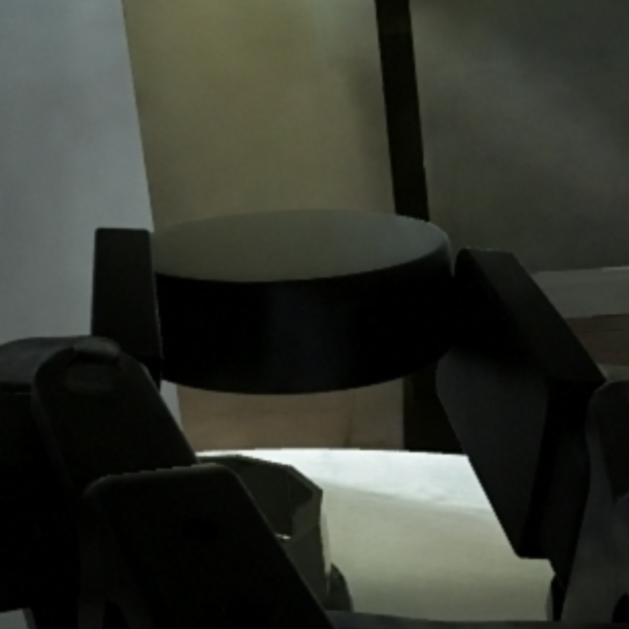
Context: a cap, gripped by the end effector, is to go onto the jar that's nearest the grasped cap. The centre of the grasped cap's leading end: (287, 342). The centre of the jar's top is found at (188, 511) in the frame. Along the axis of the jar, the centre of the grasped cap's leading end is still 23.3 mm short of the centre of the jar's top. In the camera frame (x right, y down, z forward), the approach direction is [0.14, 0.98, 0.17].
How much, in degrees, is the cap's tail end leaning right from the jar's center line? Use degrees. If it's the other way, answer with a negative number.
3
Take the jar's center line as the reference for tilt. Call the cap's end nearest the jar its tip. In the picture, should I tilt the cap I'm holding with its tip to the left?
No
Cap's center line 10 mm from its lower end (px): (283, 272)
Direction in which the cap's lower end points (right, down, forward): [0.08, 0.98, 0.15]
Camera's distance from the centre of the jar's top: 18.9 cm
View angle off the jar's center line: 65°
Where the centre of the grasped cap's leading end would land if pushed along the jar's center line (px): (306, 500)
